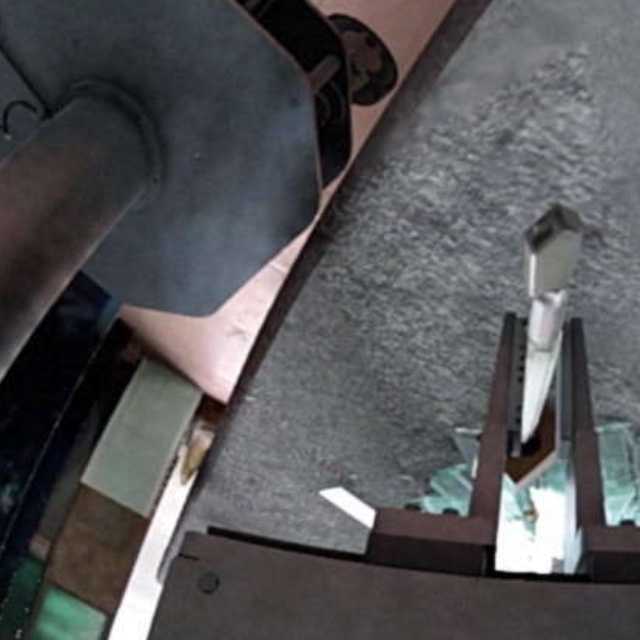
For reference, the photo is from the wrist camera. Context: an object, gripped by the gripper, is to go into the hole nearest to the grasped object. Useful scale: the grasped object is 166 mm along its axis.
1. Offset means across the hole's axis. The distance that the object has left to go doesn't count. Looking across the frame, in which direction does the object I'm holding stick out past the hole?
To the left.
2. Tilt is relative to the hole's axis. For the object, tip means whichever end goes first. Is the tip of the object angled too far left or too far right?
Too far left
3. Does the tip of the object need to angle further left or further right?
Further right
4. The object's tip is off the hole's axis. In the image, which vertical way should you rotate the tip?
Up
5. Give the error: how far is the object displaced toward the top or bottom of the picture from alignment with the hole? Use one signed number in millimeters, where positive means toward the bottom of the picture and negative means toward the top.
-2.1 mm
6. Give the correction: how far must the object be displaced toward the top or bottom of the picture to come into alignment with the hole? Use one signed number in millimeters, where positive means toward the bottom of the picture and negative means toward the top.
+2.1 mm
